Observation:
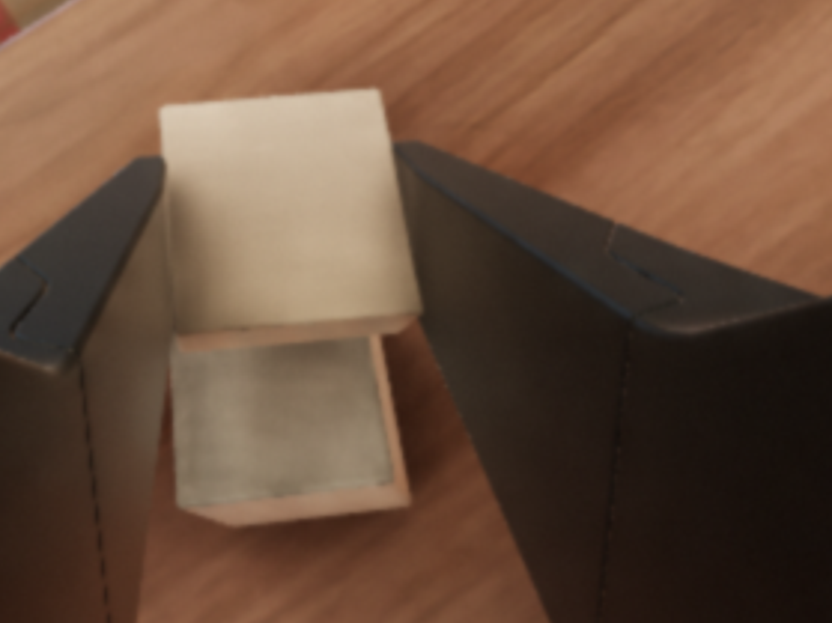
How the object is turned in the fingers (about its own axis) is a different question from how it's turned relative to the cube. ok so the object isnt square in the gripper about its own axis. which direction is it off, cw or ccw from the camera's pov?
ccw
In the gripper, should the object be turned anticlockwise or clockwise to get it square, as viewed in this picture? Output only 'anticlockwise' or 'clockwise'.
clockwise
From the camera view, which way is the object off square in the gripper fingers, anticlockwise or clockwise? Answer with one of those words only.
anticlockwise
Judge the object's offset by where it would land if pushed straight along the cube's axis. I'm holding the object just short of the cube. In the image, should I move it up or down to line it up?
down
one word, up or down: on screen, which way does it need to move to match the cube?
down
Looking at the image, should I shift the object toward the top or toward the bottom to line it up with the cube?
Shift it toward the bottom of the image.
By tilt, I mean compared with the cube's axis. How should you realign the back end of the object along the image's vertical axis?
Tilt it up
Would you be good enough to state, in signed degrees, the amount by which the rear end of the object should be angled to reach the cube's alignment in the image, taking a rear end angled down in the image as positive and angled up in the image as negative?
-6°
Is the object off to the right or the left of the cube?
It's off to the right.
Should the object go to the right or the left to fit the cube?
It should go to the left.
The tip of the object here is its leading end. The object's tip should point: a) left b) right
b
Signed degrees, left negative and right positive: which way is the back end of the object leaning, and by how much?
+13°
